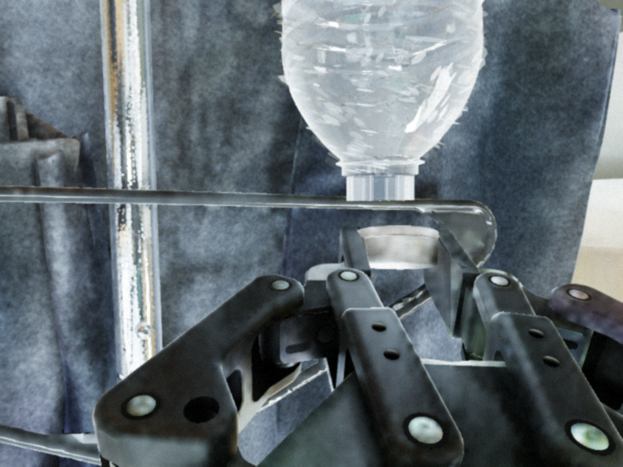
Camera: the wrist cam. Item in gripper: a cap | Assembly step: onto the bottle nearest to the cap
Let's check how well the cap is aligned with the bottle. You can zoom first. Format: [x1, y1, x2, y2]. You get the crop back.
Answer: [320, 140, 510, 330]
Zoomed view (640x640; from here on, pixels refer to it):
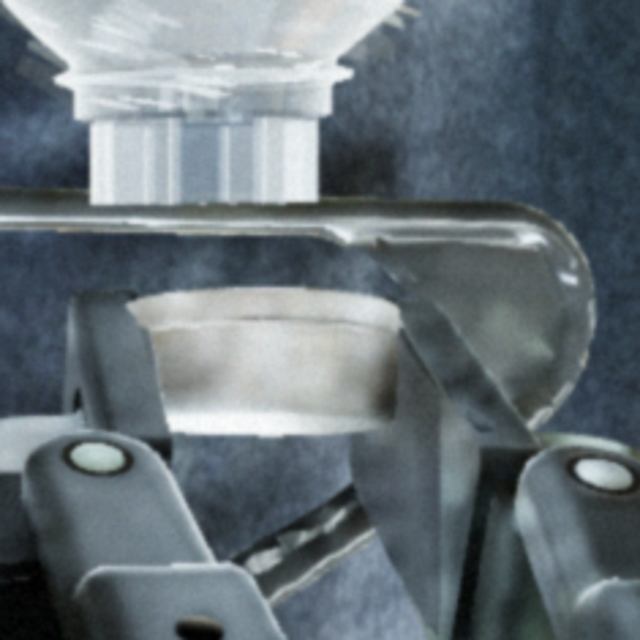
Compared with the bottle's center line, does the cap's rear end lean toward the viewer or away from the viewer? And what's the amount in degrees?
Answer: 13 degrees toward
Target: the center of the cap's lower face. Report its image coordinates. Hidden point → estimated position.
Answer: (257, 310)
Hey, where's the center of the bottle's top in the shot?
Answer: (201, 203)
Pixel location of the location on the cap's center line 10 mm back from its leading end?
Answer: (257, 406)
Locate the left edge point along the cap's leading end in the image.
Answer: (120, 310)
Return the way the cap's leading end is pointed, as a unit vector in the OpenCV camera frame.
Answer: [0.02, -0.99, 0.15]
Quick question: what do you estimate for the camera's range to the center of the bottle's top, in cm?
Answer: 16.2 cm
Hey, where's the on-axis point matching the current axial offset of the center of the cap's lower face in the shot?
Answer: (201, 313)
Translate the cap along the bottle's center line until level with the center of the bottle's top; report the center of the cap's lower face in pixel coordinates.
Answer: (257, 202)
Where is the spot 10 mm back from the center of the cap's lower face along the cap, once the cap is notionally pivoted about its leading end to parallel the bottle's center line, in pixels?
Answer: (256, 406)
